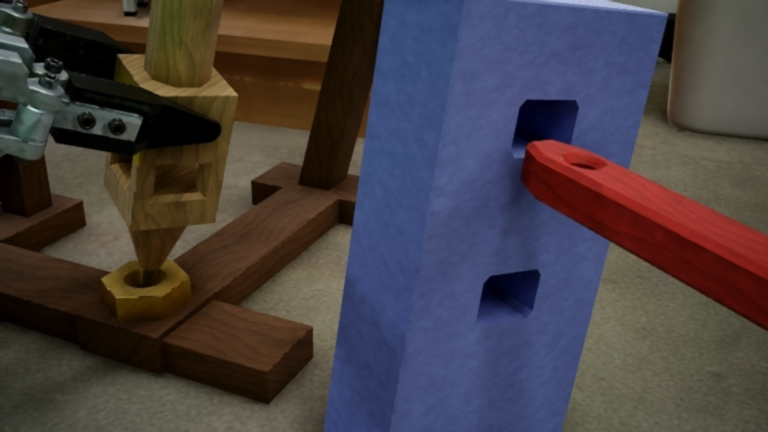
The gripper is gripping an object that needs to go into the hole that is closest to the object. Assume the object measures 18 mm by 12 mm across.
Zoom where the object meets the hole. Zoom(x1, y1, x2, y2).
zoom(438, 0, 768, 330)
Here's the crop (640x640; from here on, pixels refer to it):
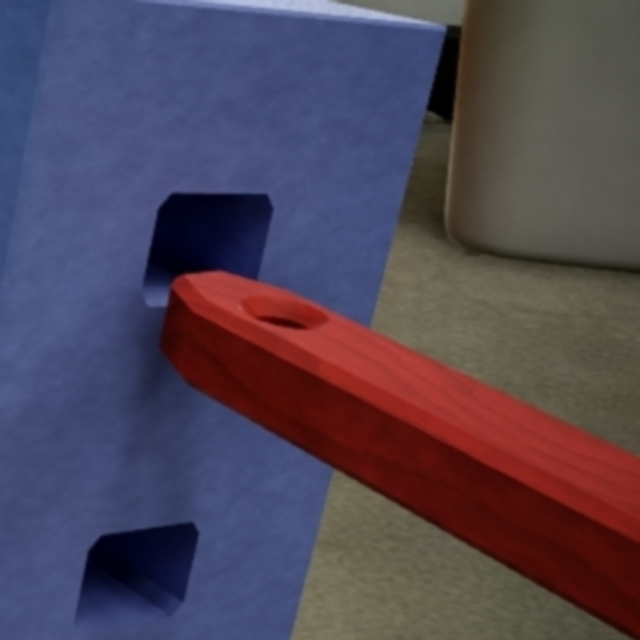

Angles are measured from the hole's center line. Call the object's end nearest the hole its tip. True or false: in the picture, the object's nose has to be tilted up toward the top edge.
False

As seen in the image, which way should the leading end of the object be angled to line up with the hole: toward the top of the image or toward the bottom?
bottom

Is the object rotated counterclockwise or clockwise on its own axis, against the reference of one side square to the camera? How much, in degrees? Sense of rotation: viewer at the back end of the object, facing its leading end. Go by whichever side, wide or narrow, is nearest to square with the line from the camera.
counterclockwise, 25°

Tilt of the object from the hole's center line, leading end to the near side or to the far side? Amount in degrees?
near side, 1°

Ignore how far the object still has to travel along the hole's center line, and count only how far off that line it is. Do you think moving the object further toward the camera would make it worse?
Yes

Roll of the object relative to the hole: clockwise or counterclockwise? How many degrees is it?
counterclockwise, 3°

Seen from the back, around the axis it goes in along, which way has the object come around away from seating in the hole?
Counterclockwise
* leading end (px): (185, 309)
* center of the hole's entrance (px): (208, 249)
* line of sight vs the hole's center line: 47°
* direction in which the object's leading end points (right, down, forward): [-0.54, -0.40, 0.74]
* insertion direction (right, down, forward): [-0.54, -0.36, 0.76]
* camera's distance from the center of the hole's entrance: 22.9 cm
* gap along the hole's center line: 3.3 mm
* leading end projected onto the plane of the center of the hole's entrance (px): (169, 302)
